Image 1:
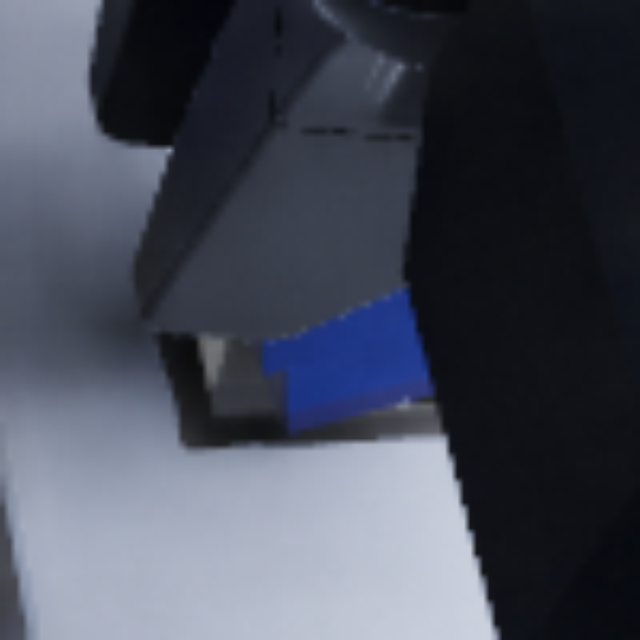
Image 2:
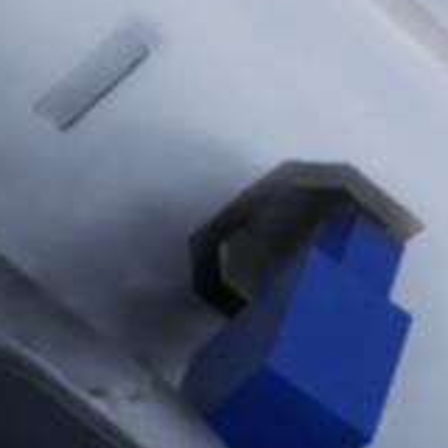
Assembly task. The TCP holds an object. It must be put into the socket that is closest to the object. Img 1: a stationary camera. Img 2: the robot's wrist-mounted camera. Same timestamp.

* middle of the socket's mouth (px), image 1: (335, 345)
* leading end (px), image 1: (386, 355)
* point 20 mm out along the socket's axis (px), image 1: (387, 173)
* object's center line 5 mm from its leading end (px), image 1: (386, 311)
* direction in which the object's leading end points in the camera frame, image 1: [-0.01, 0.65, 0.76]
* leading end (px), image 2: (325, 267)
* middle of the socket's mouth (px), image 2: (290, 245)
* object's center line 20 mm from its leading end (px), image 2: (274, 407)
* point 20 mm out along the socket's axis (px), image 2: (268, 372)
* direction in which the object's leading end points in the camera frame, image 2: [0.28, -0.61, 0.74]
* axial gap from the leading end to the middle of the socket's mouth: 2.9 mm
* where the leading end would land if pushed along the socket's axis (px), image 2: (328, 250)
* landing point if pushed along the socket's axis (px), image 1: (378, 380)
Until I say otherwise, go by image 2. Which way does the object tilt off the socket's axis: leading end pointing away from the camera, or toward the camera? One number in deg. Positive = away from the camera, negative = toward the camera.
-5.9
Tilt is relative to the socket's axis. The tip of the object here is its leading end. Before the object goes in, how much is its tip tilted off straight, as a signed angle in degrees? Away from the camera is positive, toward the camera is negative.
-5.9°
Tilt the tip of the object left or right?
Left
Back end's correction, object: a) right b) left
a
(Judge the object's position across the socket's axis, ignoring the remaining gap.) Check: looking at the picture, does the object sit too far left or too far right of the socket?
Too far right
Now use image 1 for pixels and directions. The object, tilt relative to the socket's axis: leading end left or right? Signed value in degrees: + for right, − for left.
9.7
